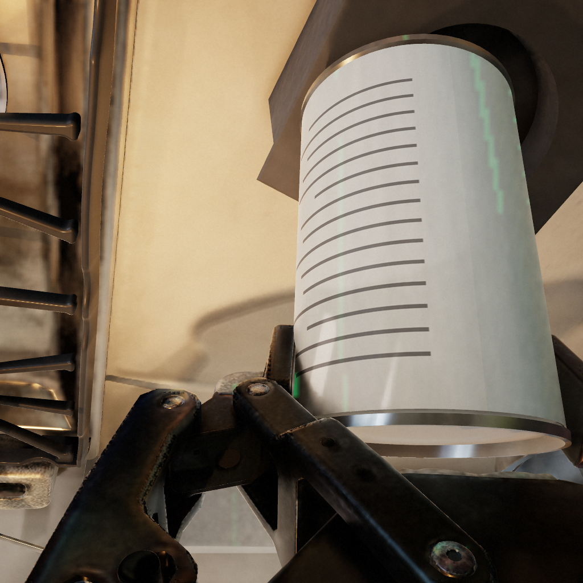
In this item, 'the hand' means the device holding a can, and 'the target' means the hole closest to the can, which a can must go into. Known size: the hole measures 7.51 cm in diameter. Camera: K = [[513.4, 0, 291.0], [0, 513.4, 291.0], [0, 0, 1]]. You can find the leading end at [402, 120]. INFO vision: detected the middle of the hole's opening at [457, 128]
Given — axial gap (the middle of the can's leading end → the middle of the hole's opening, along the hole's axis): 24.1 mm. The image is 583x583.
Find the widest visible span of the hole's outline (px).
205
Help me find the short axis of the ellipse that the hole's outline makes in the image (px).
179
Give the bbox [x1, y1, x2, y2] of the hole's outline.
[363, 23, 557, 214]
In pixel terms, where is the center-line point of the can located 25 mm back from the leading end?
[406, 178]
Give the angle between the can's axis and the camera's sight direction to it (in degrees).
49
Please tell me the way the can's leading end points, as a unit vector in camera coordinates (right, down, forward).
[0.04, -0.92, 0.39]
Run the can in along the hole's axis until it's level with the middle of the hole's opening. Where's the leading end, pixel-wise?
[400, 105]
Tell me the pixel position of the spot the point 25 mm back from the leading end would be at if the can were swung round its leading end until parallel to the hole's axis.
[405, 140]
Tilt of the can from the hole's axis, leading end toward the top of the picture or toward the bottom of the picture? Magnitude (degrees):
35 degrees up
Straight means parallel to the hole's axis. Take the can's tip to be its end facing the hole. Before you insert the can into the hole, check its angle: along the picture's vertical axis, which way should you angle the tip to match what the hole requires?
Down
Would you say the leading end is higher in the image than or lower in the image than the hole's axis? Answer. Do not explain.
Higher
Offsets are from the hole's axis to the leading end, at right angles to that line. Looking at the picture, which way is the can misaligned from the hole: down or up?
Up
